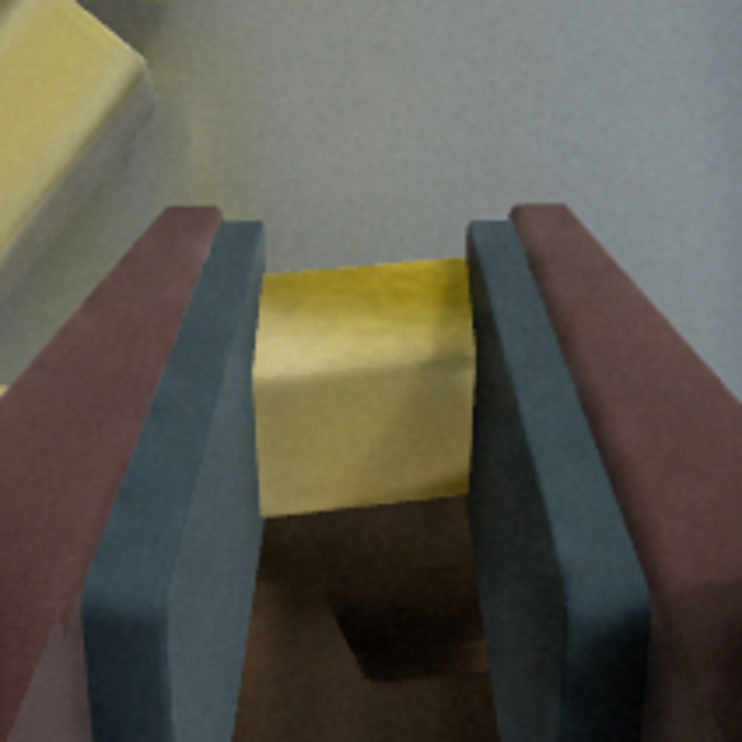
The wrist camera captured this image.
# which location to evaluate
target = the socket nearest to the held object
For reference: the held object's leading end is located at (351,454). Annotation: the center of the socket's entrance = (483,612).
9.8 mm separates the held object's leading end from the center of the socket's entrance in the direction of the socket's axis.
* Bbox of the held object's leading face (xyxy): [201, 389, 510, 527]
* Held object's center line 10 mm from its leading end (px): (356,335)
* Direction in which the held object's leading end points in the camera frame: [-0.03, 0.77, 0.64]
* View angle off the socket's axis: 60°
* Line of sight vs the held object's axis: 53°
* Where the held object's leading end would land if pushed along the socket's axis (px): (348,572)
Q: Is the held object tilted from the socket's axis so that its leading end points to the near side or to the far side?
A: Far side
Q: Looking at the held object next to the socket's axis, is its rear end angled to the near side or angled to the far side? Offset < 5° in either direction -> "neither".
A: Near side
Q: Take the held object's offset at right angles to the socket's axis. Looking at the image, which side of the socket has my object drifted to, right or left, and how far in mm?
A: Left, 10.0 mm
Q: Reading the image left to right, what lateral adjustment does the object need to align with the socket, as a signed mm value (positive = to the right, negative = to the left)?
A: +10.0 mm
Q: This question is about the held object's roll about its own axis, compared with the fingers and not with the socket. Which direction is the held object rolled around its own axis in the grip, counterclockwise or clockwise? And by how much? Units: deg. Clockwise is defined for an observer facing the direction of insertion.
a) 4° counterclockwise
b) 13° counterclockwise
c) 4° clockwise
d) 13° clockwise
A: b
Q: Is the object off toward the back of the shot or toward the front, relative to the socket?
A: Toward the back
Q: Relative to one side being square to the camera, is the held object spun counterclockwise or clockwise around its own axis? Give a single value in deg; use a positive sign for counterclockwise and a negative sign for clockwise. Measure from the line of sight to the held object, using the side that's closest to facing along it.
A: 15
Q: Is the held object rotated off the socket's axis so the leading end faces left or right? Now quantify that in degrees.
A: 1° left
